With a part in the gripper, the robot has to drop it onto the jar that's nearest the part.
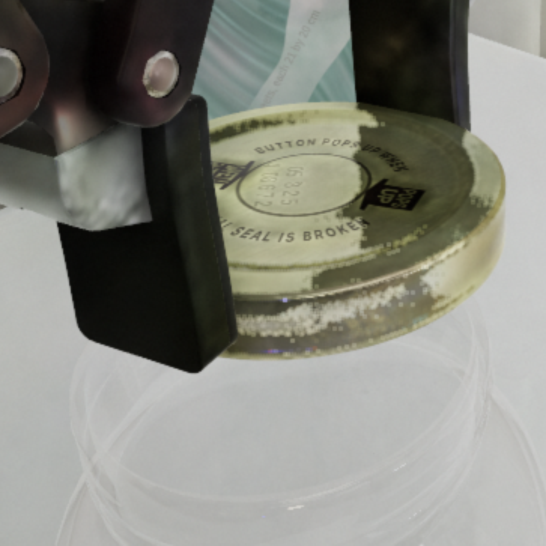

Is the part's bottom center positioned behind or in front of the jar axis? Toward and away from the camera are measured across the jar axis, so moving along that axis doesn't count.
Behind
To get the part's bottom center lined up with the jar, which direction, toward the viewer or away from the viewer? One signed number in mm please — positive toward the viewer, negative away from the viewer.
20.4
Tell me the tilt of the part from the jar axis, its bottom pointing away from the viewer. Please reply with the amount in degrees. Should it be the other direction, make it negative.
-4
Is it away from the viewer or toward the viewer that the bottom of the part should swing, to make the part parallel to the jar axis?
Away
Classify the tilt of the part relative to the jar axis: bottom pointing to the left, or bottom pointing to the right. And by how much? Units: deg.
1° left
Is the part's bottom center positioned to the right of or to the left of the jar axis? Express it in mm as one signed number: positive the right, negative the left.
5.8
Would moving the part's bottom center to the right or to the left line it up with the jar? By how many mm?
5.8 mm left
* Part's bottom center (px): x=311, y=235
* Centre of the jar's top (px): x=286, y=340
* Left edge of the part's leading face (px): x=100, y=262
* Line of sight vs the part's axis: 59°
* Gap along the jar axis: 4.1 mm
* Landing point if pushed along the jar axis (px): x=313, y=255
